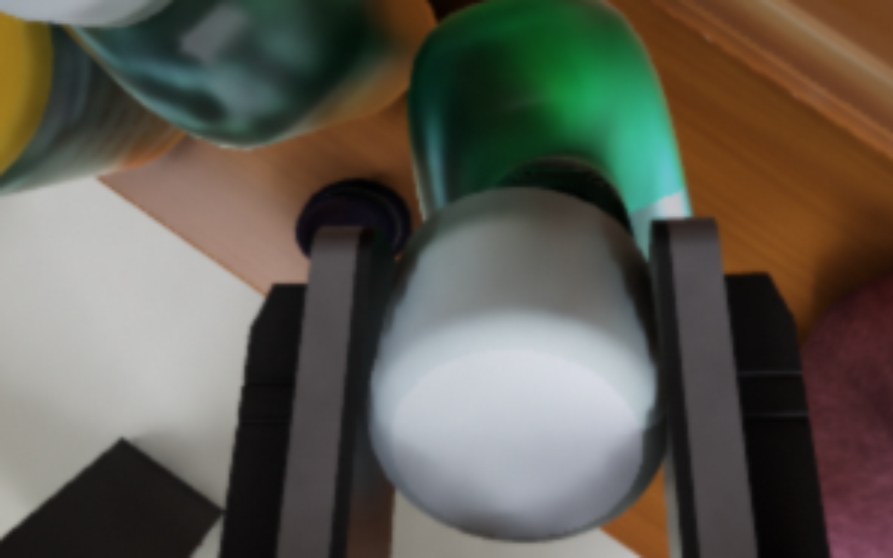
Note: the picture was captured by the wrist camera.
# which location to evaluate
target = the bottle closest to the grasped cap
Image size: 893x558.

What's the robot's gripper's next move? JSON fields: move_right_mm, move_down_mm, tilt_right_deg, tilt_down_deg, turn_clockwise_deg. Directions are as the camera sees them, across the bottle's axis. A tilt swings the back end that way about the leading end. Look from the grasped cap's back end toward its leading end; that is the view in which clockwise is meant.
{"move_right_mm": 3.7, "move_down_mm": -2.4, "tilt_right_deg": 0, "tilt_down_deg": -26, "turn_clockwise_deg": 0}
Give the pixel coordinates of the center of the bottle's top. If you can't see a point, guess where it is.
[554, 254]
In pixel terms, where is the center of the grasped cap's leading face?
[522, 297]
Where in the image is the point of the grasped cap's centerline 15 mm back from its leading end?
[518, 385]
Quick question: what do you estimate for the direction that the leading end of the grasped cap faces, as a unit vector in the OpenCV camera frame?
[0.08, -0.45, 0.89]
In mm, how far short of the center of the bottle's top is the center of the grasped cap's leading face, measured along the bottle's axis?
Unclear when looking along the axis: roughly 13 to 29 mm. A look from the side would settle it.
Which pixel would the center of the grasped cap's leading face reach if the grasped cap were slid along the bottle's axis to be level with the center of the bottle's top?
[526, 271]
